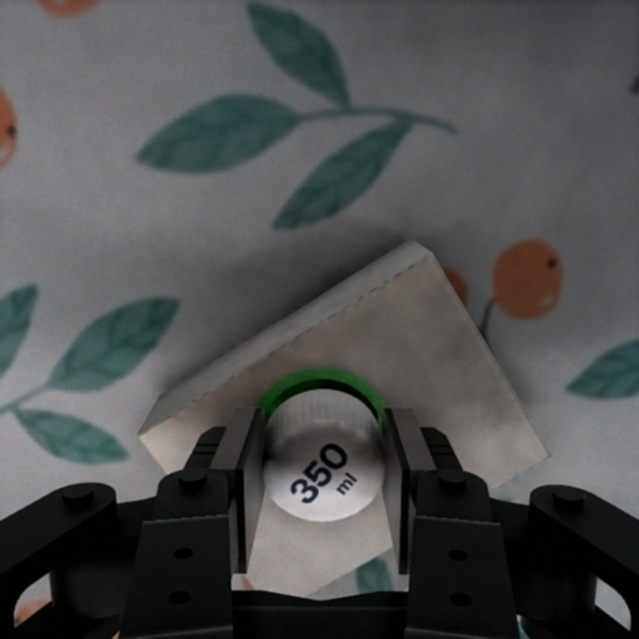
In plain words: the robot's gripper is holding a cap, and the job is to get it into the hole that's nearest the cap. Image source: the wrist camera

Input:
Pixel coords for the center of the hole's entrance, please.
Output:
[320, 438]
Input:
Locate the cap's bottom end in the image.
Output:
[321, 439]
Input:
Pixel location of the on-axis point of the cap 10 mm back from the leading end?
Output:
[323, 463]
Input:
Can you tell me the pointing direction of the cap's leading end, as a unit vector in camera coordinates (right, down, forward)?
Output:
[-0.04, -0.41, 0.91]
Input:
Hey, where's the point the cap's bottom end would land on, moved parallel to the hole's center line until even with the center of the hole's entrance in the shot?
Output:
[321, 431]
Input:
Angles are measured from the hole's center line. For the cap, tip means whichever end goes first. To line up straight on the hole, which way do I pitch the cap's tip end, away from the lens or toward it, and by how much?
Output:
Away from the lens, 11°
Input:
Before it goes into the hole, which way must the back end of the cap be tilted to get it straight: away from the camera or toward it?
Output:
The back end must be tilted 11° toward the camera.
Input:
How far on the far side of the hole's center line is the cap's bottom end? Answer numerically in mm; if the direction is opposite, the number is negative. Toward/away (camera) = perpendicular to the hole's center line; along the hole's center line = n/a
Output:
-2.0
